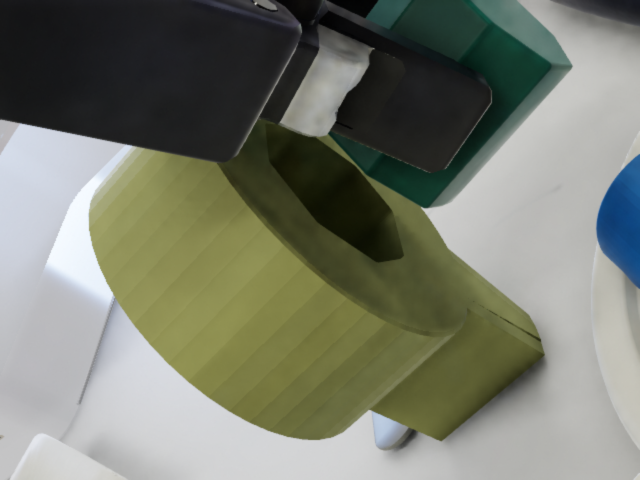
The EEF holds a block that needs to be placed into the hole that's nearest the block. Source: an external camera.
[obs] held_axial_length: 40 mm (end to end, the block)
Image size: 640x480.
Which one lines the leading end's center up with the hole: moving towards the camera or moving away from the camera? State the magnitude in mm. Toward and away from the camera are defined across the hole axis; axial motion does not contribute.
Away, 0.2 mm
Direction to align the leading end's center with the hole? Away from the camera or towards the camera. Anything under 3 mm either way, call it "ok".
ok
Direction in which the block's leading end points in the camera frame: [-0.58, 0.70, 0.42]
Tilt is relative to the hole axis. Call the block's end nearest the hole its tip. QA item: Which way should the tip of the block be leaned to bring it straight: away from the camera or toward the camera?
The tip should be leaned 2.3° toward the camera.
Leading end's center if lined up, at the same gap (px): [381, 147]
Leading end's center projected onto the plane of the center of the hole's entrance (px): [339, 193]
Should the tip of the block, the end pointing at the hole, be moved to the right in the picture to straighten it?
No
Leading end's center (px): [382, 149]
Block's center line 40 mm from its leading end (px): [501, 5]
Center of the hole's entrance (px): [337, 191]
